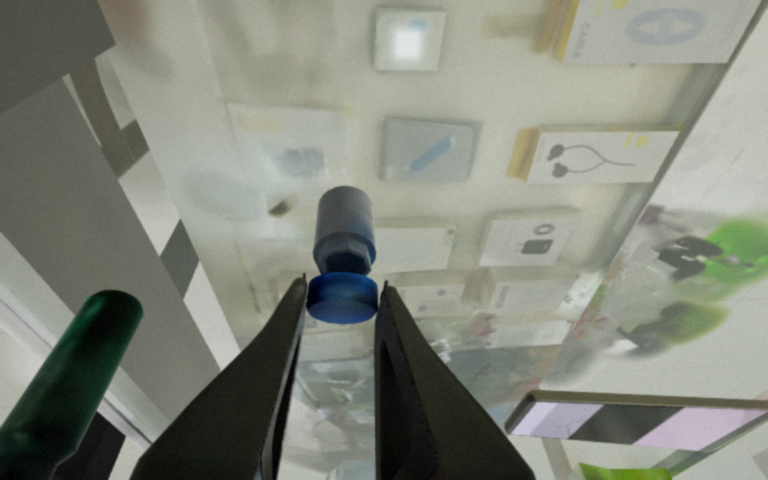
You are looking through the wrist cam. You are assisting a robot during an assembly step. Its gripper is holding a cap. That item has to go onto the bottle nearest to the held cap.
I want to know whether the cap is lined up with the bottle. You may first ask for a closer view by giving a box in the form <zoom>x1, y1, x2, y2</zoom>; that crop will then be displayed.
<zoom>280, 240, 400, 360</zoom>
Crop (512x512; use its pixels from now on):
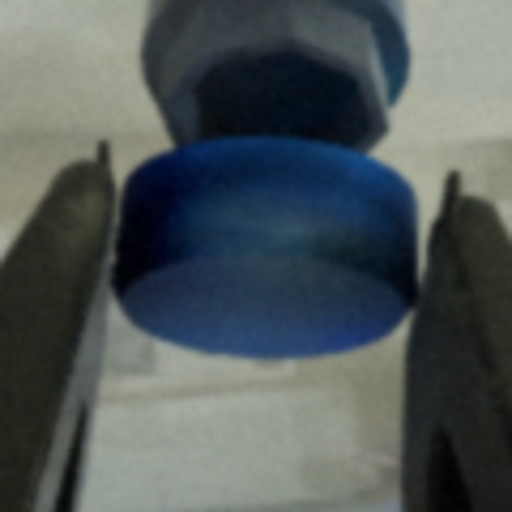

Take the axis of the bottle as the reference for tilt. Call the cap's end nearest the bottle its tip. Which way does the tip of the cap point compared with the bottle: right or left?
Right

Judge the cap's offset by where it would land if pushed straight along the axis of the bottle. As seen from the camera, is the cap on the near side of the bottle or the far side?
far

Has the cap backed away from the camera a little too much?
Yes

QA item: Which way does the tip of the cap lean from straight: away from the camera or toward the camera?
The tip leans 16° toward the camera.
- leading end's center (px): [270, 204]
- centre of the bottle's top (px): [275, 121]
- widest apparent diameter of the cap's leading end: 297 px
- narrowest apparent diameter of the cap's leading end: 125 px
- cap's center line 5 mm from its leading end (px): [267, 257]
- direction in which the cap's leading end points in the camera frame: [-0.01, -0.85, 0.53]
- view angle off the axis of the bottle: 46°
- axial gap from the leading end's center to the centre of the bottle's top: 0.70 cm
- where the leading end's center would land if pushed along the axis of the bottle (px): [271, 145]
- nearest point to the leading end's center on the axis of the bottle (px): [274, 179]
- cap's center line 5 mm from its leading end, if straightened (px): [269, 248]
